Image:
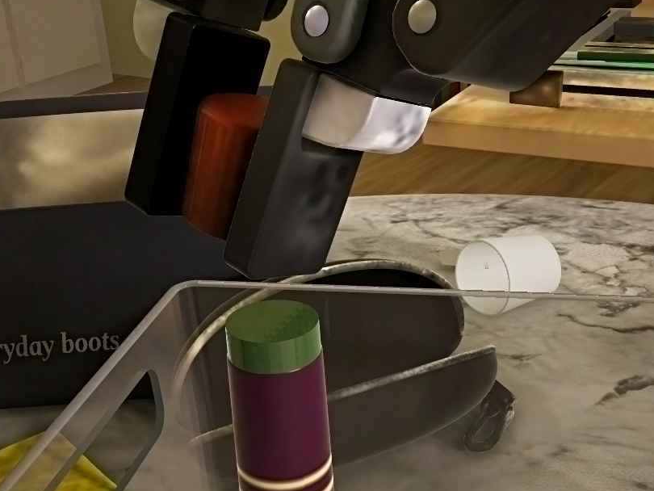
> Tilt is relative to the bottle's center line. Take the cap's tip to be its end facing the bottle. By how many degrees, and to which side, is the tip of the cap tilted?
15° to the left
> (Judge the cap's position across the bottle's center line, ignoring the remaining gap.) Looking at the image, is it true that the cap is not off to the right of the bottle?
Yes
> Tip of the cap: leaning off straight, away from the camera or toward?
Away
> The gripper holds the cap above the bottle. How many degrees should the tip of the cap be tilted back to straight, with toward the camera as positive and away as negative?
+3°
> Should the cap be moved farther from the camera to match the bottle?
Yes
